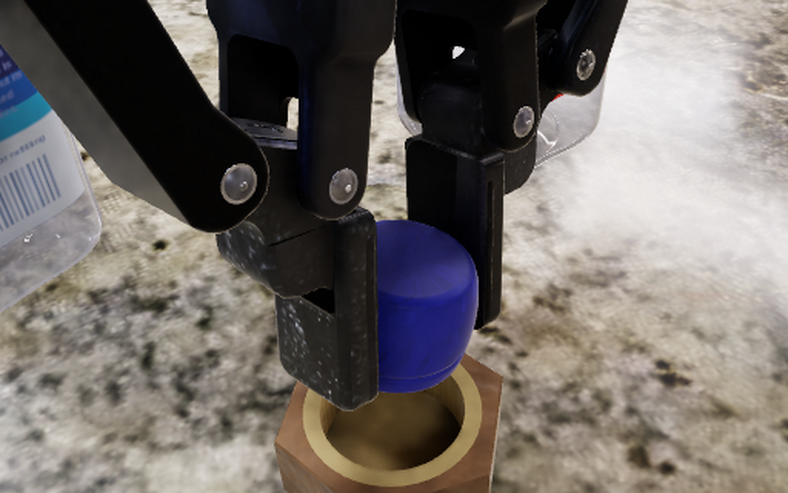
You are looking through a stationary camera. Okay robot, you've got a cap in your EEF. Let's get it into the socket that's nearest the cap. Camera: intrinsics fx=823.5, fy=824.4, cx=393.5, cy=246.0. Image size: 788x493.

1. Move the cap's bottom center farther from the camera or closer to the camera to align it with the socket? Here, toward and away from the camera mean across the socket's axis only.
farther
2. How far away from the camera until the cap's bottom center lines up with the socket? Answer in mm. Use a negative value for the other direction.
+1.7
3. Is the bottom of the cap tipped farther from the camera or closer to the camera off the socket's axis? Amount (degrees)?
4 deg closer
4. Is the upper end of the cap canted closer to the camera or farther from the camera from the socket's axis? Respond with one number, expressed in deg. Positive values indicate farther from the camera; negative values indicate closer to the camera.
+4
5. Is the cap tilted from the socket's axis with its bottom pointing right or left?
left
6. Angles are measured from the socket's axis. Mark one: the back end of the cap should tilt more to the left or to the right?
left
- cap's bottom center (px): [389, 341]
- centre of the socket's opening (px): [392, 407]
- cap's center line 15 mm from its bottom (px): [399, 286]
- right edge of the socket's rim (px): [464, 403]
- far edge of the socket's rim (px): [389, 352]
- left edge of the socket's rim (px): [319, 411]
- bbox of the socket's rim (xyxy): [319, 352, 465, 470]
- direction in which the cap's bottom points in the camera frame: [-0.13, 0.79, 0.60]
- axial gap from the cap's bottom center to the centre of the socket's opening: 24.0 mm
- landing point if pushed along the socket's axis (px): [393, 413]
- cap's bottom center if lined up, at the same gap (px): [388, 335]
